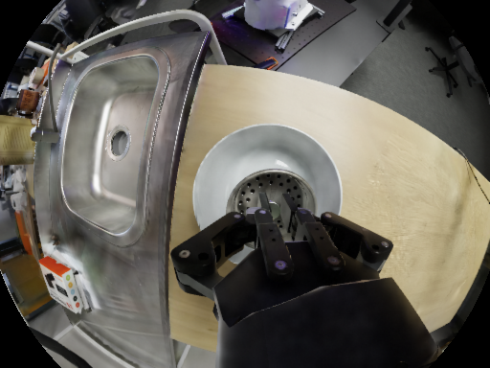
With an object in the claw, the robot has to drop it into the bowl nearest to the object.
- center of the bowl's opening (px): [268, 202]
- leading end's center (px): [270, 203]
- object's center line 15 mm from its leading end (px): [271, 211]
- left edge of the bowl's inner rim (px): [194, 200]
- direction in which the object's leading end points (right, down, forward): [0.04, -0.33, 0.94]
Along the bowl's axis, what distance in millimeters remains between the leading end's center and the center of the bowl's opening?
Hard to tell from nearly end-on: roughly 21 to 42 mm. A side view would help.
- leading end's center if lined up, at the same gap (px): [269, 206]
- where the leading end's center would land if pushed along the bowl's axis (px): [269, 199]
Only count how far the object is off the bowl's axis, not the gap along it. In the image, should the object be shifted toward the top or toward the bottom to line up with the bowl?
Toward the bottom
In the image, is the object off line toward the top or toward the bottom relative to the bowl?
Toward the top
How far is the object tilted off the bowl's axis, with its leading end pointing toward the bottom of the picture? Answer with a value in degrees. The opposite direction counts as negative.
-14
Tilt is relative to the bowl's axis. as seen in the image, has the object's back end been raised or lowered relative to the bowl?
it's been lowered.
